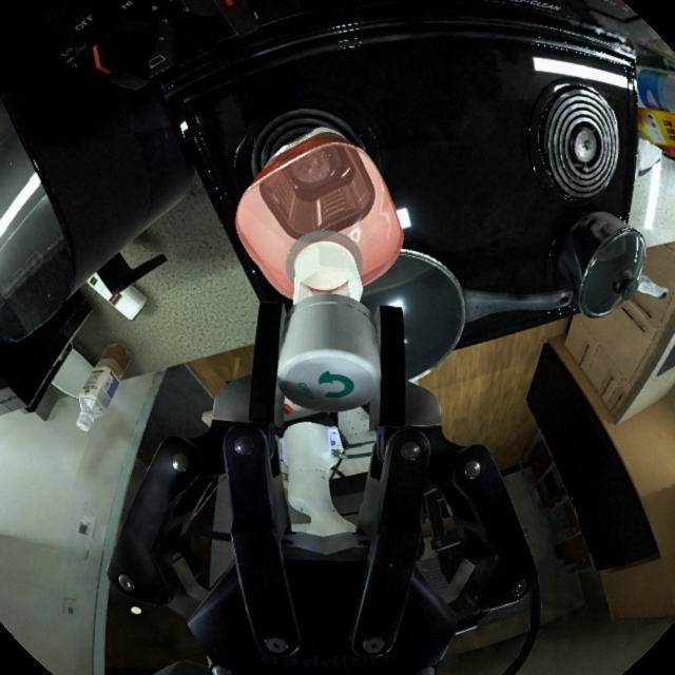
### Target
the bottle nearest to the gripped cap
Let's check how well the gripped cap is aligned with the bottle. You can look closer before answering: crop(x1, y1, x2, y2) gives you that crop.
crop(230, 220, 440, 430)
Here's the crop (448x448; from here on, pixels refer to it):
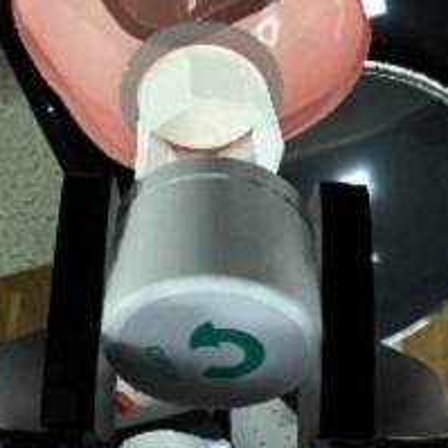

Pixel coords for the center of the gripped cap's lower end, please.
(214, 235)

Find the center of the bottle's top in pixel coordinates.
(209, 162)

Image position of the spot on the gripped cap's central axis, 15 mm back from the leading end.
(212, 309)

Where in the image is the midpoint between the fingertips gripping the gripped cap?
(215, 199)

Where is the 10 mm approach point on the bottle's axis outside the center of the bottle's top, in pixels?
(213, 197)

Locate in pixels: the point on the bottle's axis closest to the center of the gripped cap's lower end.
(214, 215)

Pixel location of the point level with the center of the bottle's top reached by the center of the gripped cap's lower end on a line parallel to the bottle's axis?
(209, 181)

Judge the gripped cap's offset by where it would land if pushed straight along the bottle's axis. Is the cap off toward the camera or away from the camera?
away from the camera

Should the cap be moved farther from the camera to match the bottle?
No

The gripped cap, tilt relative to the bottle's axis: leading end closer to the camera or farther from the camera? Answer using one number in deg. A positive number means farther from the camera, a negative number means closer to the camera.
-4

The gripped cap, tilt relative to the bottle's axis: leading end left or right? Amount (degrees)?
5 deg right

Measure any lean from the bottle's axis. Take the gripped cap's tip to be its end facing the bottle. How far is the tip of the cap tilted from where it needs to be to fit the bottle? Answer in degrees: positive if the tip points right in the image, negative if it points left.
+5°
